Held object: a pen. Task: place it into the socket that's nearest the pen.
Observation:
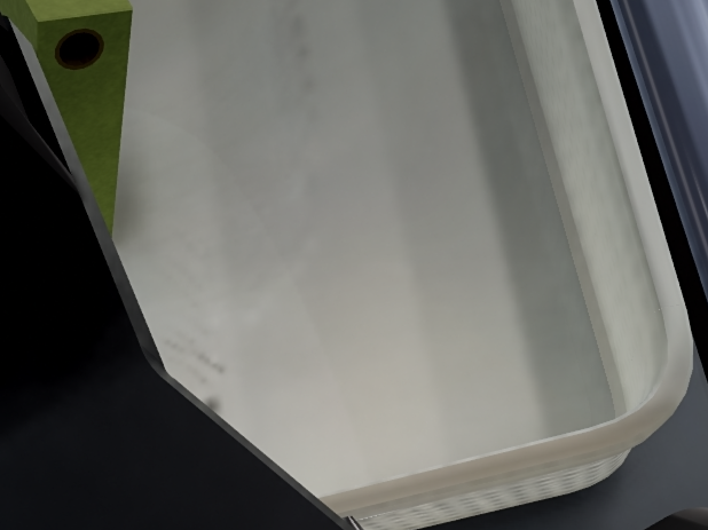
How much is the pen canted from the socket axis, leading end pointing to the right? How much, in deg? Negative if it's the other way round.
1

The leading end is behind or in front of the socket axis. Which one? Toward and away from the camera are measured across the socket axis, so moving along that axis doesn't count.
in front

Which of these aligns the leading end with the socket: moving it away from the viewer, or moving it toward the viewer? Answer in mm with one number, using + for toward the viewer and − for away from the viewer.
-2.0
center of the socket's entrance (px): (79, 49)
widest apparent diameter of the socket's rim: 41 px
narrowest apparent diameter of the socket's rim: 31 px
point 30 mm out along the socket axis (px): (135, 149)
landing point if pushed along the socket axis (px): (77, 42)
